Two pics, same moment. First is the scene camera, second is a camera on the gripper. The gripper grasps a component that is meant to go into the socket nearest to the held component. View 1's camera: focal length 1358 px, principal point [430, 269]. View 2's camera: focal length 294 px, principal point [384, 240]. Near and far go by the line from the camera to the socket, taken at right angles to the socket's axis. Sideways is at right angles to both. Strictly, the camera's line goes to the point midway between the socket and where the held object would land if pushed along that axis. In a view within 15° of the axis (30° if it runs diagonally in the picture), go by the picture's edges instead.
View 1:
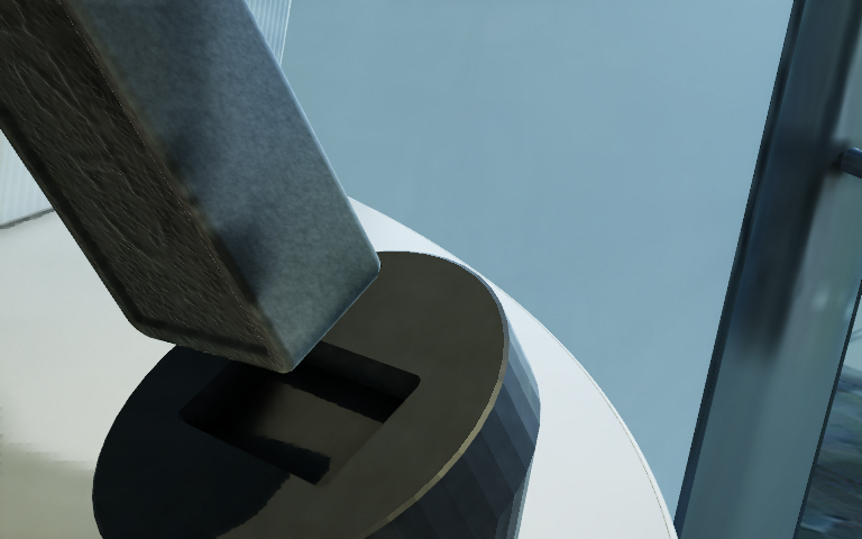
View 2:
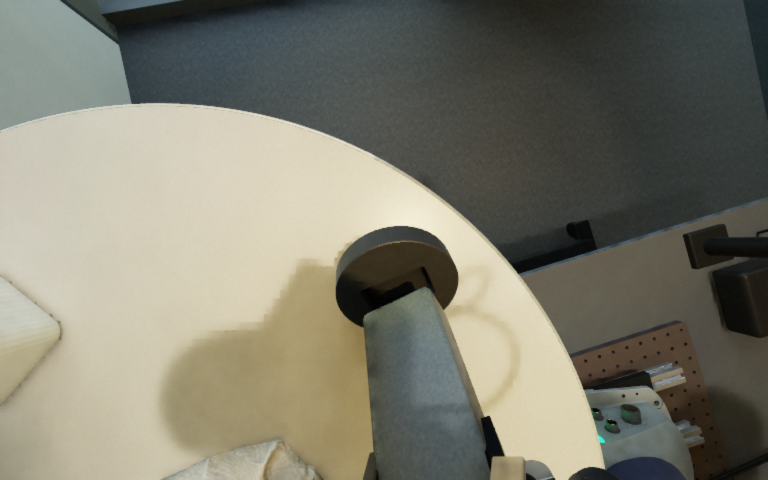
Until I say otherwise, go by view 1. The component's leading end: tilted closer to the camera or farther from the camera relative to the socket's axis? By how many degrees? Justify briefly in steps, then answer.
If it were straight, the component would be seen about 58° from end-on
It's seen about 59° from end-on
Its back end leans 59 - 58 = 1° farther from the camera, so its leading end points closer to the camera
So: closer, 1 degree

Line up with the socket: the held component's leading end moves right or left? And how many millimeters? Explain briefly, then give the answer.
Leading end at [261, 309], socket at [294, 398]
Gap along the axis ≈ 22.5 mm
Pushed straight in, it lands at [309, 388]
Its miss has a component of 18.1 px right
Scale that way ≈ 4.89 px/mm
Offset = 18.1 / 4.89 = 3.7 mm
So: left, 3.7 mm

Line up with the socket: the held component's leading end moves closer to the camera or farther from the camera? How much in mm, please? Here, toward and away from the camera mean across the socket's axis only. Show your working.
View 1: leading end at [261, 309], socket at [294, 398]
View 2: leading end at [403, 311], socket at [398, 292]
Let g be the gap along the axis, d the offset away from view 1's camera, and s the offset to the right in view 1
s ≈ 3.7 mm
In view 1 it looks 18.3 mm out along the axis: 0.81 g + 0.58 d = 18.3
In view 2 it looks 0.6 mm across the axis (right is positive): -0.98 d + 0.19 s = 0.6
Solving: g = 22.5 mm, d = 0.1 mm
So: closer, 0.1 mm

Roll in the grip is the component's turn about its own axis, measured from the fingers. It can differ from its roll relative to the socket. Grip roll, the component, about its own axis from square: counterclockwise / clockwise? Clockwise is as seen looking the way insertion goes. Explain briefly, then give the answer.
Across its leading end, its midline runs from [213, 358] to [306, 262]
Square in the fingers, that would run from [209, 356] to [310, 263]
So it's rolled about 6° counterclockwise
So: counterclockwise

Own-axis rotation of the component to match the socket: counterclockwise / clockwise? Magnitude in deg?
clockwise, 5 degrees

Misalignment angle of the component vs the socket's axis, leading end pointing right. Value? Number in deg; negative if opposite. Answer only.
-1

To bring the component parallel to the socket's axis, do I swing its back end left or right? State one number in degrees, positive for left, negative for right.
1
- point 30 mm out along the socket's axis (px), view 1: [227, 291]
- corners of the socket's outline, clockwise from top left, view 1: [173, 417], [270, 322], [425, 378], [322, 489]
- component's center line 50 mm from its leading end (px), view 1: [138, 100]
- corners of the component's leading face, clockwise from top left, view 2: [364, 313], [425, 284], [441, 309], [384, 335]
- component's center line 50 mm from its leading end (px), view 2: [419, 380]
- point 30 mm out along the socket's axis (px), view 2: [405, 323]
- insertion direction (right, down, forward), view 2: [-0.13, -0.57, 0.81]
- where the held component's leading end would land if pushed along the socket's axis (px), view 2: [398, 288]

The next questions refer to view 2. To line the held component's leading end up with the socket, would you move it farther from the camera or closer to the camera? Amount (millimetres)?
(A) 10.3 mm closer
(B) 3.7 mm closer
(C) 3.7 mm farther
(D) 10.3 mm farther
C

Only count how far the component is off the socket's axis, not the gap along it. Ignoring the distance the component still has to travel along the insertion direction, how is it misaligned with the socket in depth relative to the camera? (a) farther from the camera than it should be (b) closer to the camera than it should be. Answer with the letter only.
b
